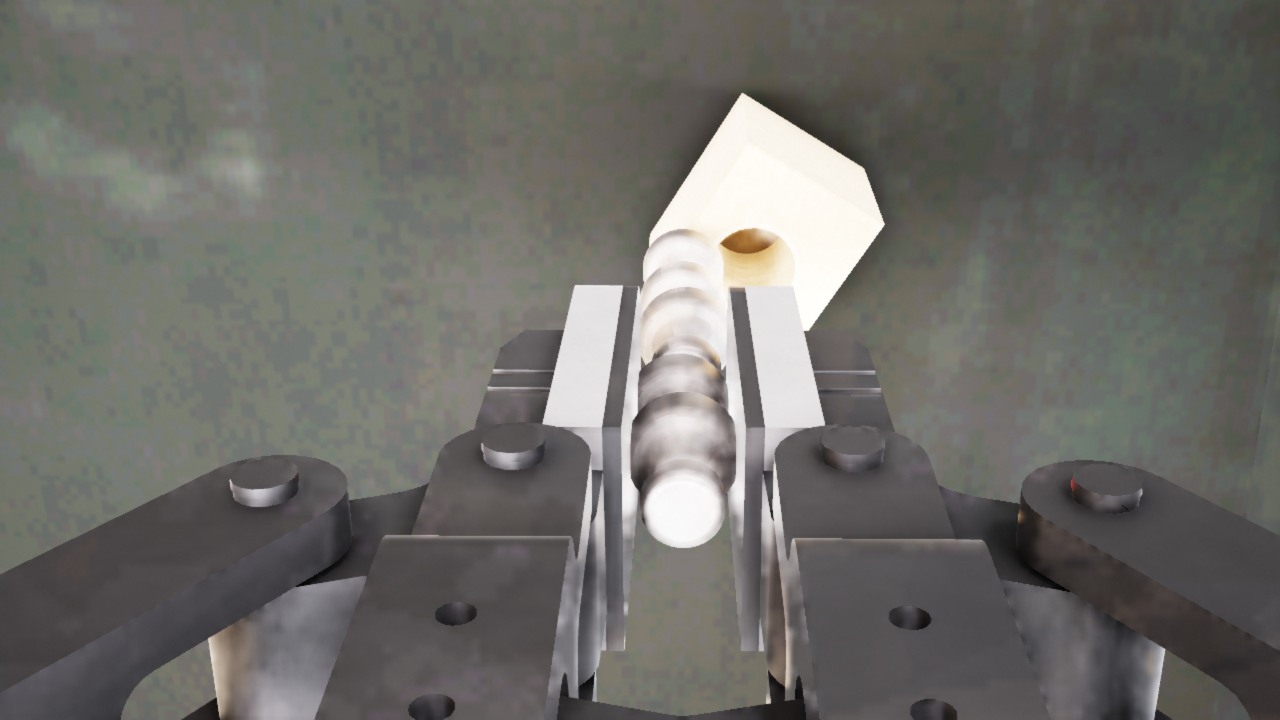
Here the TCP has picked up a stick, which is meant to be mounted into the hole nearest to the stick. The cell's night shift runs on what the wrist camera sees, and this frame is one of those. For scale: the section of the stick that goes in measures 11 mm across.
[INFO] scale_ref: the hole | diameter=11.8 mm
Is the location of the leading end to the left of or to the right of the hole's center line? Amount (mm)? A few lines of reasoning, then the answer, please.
Leading end at [683, 266], hole at [752, 268]
Gap along the axis ≈ 0.4 mm
Pushed straight in, it lands at [683, 265]
Its miss has a component of 69.1 px to the left
Scale that way ≈ 7.29 px/mm
Offset = 69.1 / 7.29 = 9.5 mm
=> left, 9.5 mm
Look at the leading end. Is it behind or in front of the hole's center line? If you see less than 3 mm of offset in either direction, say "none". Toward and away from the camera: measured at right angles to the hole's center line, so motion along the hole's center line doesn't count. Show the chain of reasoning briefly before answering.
Leading end at [683, 266], hole at [752, 268]
Gap along the axis ≈ 0.4 mm
Pushed straight in, it lands at [683, 265]
Its miss has a component of 6.4 px toward the viewer
Scale that way ≈ 6.85 px/mm
Offset = 6.4 / 6.85 = 0.9 mm
=> none
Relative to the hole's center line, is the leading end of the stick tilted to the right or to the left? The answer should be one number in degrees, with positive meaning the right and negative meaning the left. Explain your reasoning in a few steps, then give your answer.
Leading end at [683, 266]
50 mm back along its center line: [682, 396]
If it were straight, that would be at [679, 427]
The difference has a component of 4.5 px to the right
At about 9.44 px/mm, that's 4.5 / 9.44 = 0.5 mm
Its back end leans asin(0.5 / 50) = 1° that way, so its leading end points to the left
=> -1
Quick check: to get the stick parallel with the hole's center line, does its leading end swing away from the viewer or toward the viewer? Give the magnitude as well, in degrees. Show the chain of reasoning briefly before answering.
If it were straight, the stick would be seen about 20° from end-on
It's seen about 16° from end-on
Its back end leans 20 - 16 = 4° toward the viewer, so its leading end points away from the viewer
=> toward, 4°
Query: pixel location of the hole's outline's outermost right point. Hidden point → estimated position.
[795, 267]
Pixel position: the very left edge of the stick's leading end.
[643, 268]
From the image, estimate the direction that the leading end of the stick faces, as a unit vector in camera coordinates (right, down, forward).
[0.03, -0.33, 0.94]
